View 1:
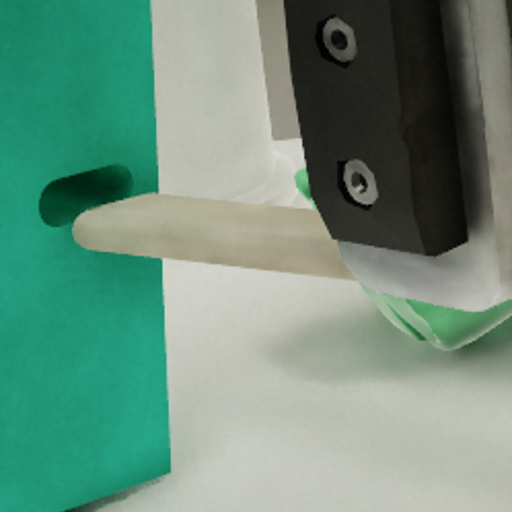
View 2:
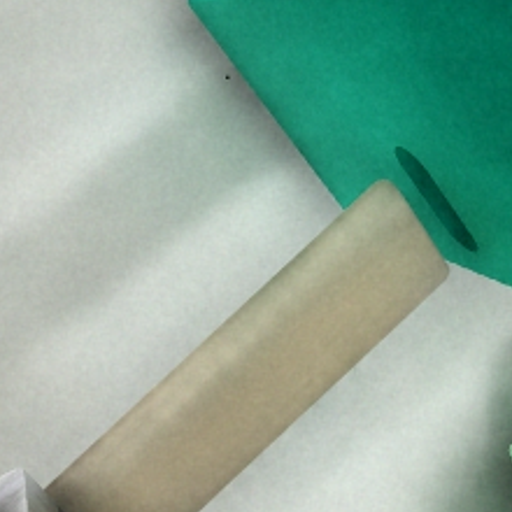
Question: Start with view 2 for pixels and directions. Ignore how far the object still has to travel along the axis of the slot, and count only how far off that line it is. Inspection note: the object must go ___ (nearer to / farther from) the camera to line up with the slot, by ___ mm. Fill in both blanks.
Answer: Nearer to, 3.8 mm
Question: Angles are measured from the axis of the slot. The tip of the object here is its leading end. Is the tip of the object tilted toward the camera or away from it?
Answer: away
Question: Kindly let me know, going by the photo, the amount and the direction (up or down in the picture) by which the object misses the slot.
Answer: Down, 0.6 mm
